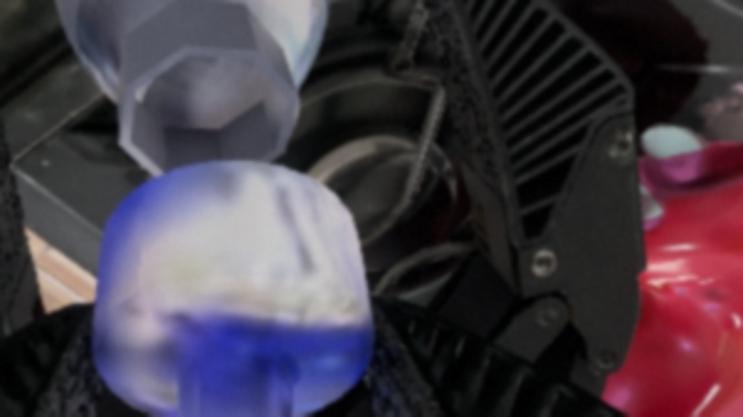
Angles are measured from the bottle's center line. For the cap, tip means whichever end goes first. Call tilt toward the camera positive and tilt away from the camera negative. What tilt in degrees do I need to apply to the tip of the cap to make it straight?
-5°

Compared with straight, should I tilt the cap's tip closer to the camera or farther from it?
Farther from the camera.

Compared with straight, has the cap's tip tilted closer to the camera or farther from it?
Closer to the camera.

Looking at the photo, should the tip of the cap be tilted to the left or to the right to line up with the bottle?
To the left.

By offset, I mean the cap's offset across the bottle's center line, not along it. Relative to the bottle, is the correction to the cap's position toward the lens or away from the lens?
Toward the lens

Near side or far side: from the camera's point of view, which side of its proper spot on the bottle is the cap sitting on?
Far side
